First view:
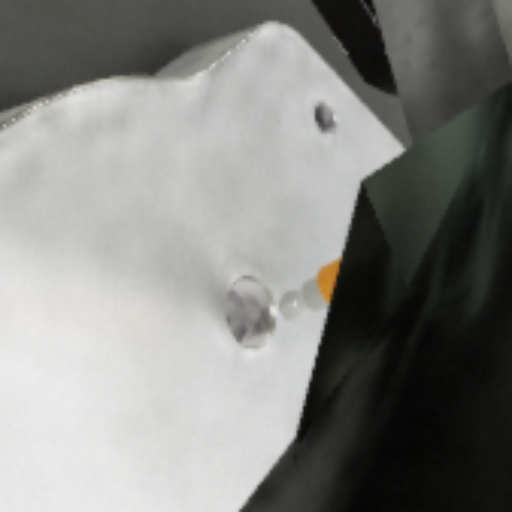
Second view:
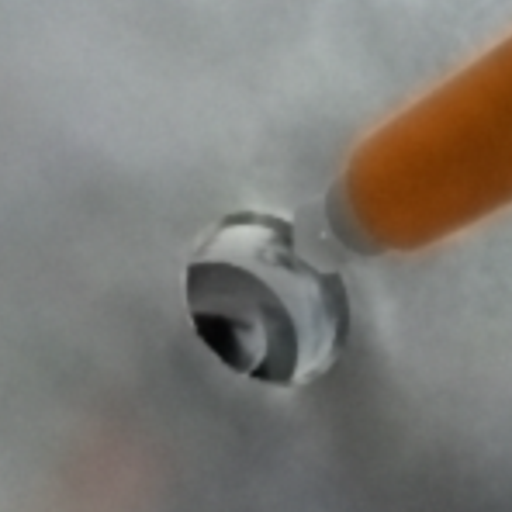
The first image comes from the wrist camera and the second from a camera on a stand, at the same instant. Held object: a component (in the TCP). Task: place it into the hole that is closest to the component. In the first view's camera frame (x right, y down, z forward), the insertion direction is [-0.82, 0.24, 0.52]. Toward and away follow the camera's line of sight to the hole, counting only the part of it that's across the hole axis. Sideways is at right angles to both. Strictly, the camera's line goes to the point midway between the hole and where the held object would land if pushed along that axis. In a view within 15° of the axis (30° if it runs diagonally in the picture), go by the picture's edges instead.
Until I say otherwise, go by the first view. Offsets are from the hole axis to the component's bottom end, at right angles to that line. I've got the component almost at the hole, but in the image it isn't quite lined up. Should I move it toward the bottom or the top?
top

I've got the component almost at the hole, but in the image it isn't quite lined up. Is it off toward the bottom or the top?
bottom
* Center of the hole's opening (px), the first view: (251, 312)
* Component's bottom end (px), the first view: (286, 309)
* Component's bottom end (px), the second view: (318, 239)
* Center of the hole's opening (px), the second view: (266, 298)
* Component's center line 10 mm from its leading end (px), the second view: (391, 195)
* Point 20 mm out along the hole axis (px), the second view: (419, 158)
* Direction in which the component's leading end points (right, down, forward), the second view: [-0.34, 0.05, 0.94]
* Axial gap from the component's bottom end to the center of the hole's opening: 8 mm
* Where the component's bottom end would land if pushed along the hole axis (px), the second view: (264, 289)
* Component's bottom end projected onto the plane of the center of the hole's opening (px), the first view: (253, 315)

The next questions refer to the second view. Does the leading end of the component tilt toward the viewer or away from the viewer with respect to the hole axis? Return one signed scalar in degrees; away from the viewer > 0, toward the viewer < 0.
10

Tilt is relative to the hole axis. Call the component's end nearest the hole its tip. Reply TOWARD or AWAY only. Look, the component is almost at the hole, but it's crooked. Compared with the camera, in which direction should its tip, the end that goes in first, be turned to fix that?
TOWARD
